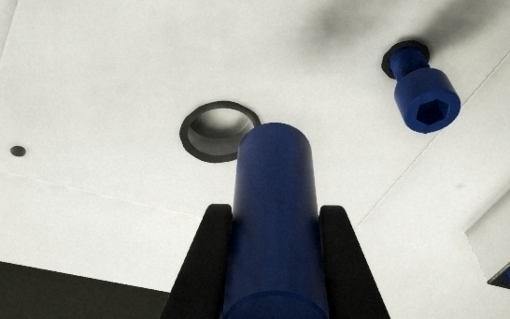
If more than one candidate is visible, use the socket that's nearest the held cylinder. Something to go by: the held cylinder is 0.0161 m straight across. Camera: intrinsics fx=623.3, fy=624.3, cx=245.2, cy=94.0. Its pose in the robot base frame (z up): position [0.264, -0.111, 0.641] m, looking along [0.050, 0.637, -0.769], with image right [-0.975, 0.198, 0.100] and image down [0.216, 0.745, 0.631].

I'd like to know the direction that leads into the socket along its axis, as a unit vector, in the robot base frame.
[0.00, 0.00, -1.00]

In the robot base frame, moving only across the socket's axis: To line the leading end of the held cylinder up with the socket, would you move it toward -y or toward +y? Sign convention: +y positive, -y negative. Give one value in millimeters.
9.9

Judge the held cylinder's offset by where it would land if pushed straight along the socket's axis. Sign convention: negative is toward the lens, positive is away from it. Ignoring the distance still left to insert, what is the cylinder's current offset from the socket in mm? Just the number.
-11.1

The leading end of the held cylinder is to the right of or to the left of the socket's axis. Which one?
right

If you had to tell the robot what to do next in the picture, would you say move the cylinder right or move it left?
I'd say move it left.

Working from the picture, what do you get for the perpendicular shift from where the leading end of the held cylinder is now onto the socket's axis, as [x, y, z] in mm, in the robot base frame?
[12.8, 9.9, 0.0]

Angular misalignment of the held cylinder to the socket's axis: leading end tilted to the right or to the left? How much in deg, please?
7° right

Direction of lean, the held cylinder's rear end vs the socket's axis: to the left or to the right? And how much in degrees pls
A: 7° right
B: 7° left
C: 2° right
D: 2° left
B

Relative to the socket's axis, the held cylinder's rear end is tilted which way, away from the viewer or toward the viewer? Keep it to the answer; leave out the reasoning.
toward

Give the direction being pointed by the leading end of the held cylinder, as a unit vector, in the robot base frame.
[-0.09, 0.24, -0.97]

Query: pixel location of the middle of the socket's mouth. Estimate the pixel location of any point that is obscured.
[221, 133]

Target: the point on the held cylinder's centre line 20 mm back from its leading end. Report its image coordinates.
[275, 210]

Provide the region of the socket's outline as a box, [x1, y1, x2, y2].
[187, 108, 254, 157]

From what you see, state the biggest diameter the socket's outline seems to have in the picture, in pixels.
67

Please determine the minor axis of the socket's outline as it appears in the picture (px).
49

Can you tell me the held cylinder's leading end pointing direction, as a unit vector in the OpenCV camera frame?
[0.04, -0.46, 0.89]

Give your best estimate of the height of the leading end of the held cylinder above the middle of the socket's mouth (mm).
20.6

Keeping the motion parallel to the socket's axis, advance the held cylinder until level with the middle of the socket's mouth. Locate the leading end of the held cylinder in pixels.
[263, 93]

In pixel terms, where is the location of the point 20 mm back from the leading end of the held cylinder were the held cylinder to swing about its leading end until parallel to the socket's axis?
[288, 225]
